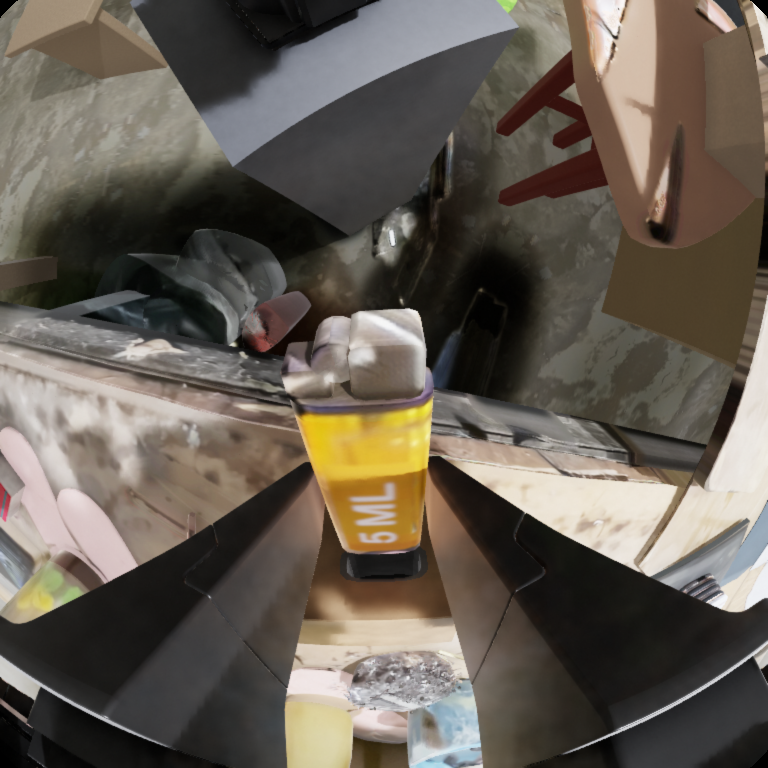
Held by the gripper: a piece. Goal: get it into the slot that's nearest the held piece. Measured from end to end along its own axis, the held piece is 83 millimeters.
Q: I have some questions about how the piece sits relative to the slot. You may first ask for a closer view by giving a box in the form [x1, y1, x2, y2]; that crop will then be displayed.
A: [230, 300, 610, 680]
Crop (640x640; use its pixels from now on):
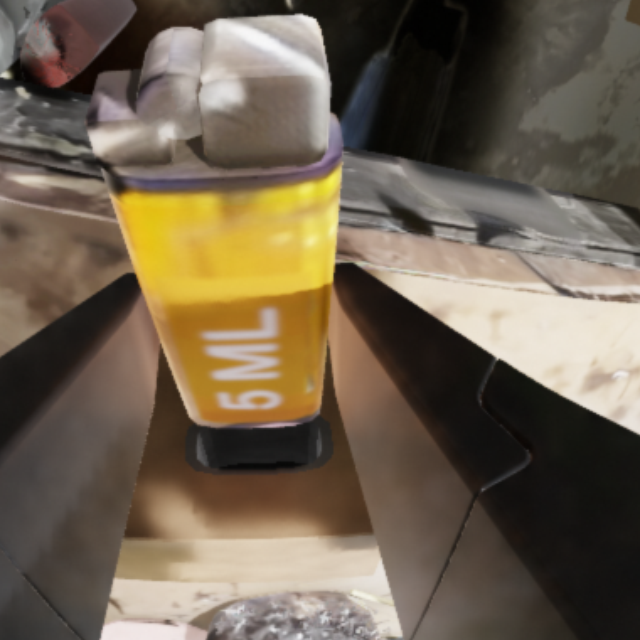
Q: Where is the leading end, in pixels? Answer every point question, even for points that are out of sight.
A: (254, 402)
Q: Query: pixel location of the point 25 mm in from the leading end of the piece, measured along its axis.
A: (246, 345)
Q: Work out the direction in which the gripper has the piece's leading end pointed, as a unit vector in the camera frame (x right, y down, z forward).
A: [0.04, 0.73, 0.68]
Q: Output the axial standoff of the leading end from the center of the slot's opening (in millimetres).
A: 18.9
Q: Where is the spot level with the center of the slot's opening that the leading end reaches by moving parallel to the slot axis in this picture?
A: (259, 443)
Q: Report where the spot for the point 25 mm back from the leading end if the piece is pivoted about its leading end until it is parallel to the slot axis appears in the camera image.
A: (245, 329)
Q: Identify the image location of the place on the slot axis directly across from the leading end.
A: (253, 402)
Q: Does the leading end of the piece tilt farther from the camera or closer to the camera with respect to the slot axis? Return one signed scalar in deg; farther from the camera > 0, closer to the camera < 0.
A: +7.4
